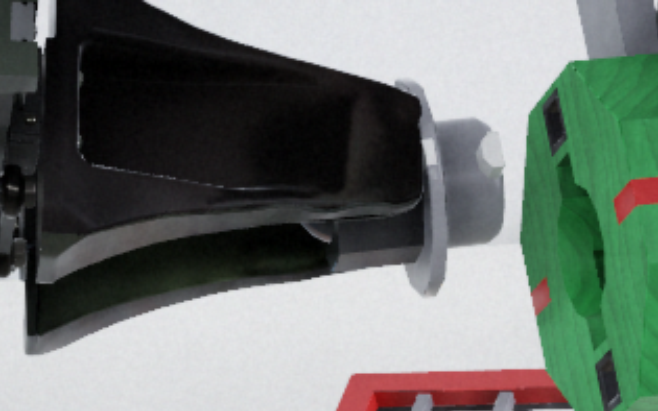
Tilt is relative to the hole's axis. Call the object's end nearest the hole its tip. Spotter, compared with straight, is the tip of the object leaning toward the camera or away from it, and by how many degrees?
Toward the camera, 6.4°

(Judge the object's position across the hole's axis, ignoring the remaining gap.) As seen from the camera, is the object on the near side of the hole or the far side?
far

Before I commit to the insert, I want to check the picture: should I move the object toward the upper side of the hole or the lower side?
Move it toward the lower side in the picture.

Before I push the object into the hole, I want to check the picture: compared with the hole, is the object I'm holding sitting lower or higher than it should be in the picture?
higher
